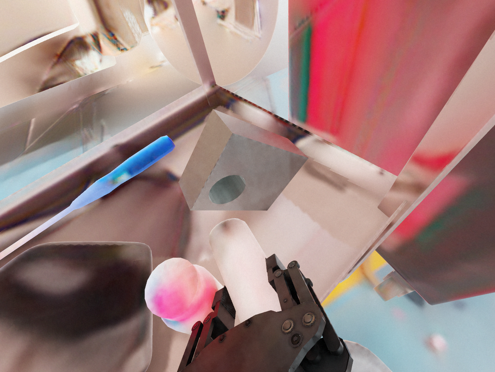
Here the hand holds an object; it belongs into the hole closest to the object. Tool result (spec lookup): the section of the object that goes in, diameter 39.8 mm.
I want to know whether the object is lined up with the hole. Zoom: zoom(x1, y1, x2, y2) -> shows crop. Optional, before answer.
zoom(120, 130, 310, 320)
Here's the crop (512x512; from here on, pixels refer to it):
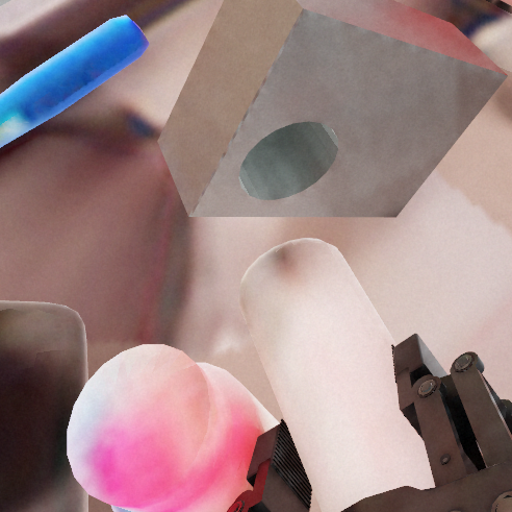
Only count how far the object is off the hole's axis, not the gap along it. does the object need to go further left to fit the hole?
no
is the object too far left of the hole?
yes
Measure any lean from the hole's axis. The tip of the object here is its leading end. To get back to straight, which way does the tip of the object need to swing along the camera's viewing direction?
Toward the camera
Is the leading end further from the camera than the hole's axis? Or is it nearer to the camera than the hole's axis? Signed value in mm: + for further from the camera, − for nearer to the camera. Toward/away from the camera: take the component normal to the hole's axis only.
12.3
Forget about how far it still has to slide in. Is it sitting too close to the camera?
No
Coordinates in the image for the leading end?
x=288, y=274
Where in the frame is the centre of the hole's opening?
x=290, y=162
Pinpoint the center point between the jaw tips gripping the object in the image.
x=351, y=401
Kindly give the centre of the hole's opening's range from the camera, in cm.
21.2 cm
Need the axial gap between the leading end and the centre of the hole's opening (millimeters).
33.6
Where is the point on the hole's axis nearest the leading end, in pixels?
x=330, y=229
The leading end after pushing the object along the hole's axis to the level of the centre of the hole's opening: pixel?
x=253, y=205
